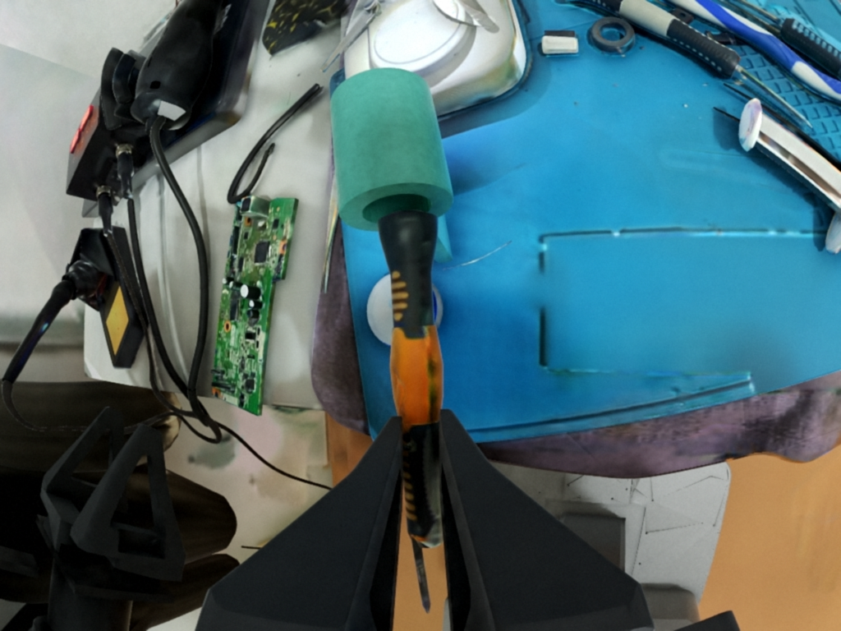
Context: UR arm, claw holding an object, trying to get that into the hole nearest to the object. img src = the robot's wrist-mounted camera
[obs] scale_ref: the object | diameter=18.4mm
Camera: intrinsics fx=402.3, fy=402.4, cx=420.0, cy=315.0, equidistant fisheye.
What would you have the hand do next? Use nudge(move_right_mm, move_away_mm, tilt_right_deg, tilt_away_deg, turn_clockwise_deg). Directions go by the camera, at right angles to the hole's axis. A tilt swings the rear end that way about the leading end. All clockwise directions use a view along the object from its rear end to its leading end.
nudge(-2.9, -1.6, 5, -6, 0)
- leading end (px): (407, 214)
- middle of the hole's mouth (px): (397, 210)
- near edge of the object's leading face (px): (406, 206)
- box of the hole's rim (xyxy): [361, 193, 431, 224]
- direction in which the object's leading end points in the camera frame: [-0.06, -1.00, 0.04]
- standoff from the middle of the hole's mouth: 0.0013 m
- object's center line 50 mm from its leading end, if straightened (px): (433, 383)
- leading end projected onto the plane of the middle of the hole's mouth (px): (406, 210)
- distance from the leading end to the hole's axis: 0.0033 m
